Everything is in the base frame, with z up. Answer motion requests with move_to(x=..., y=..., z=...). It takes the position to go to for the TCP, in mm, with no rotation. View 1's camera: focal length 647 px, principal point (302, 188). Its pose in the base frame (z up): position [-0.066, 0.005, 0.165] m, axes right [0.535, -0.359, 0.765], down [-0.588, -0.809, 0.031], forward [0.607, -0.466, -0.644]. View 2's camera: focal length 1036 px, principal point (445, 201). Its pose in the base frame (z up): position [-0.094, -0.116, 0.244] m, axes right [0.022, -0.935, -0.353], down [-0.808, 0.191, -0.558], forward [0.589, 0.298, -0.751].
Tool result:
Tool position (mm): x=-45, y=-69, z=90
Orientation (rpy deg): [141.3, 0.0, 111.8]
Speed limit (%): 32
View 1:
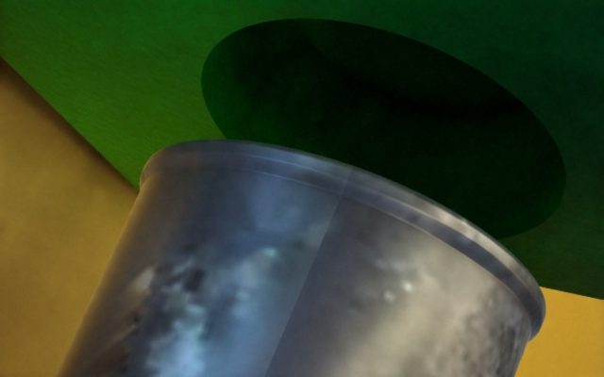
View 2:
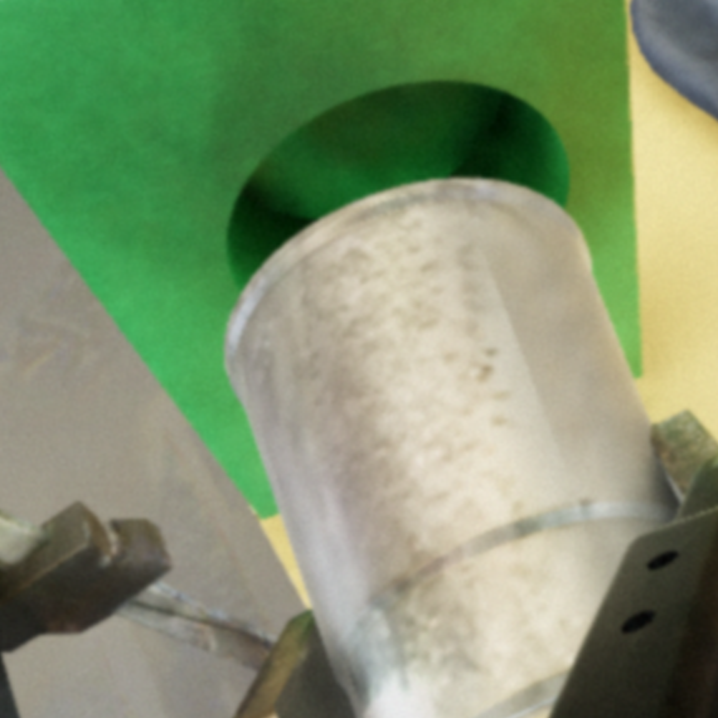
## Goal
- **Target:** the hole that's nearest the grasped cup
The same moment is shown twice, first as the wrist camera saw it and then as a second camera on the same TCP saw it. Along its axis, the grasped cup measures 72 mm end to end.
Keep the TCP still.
move_to(x=-45, y=-69, z=90)
